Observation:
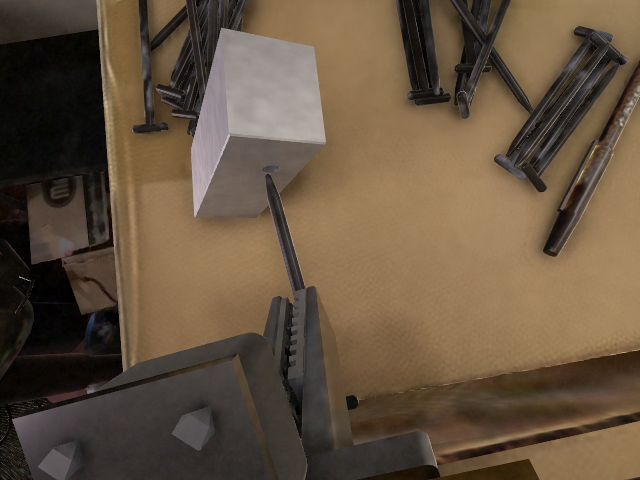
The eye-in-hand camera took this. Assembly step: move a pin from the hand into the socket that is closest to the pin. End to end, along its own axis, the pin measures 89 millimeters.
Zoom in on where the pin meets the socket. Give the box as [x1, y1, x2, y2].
[210, 150, 330, 270]
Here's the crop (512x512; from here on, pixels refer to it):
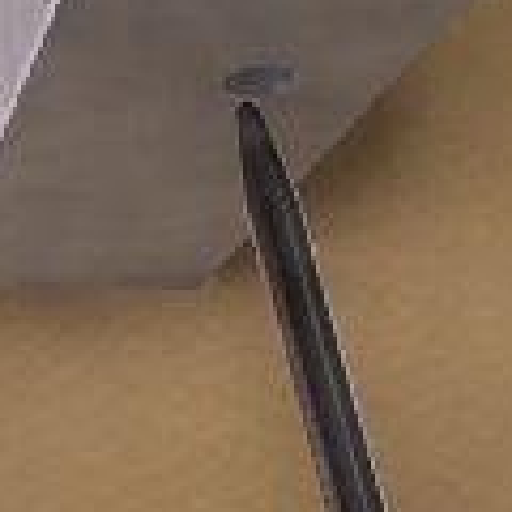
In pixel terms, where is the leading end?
(244, 103)
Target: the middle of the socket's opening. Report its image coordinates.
(262, 81)
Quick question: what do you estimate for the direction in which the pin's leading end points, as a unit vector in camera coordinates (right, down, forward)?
[-0.27, -0.96, 0.10]
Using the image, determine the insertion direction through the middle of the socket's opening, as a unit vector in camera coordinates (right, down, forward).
[-0.11, -0.97, 0.20]
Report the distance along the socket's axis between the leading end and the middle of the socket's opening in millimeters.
1.3 mm
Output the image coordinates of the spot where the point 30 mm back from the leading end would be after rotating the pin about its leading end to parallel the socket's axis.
(275, 439)
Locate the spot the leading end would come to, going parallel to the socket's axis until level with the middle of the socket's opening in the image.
(243, 90)
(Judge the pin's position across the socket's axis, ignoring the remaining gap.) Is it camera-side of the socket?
No.
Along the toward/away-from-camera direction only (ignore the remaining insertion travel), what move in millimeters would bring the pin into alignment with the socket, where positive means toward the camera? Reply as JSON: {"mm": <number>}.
{"mm": 1.5}
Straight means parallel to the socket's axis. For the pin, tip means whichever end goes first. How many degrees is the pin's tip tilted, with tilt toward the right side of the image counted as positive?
-10°
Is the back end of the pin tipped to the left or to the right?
right
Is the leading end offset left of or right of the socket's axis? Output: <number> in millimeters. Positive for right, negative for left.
-1.7
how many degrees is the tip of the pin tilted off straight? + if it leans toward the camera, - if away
+5°
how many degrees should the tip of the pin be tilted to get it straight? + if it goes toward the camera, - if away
-5°
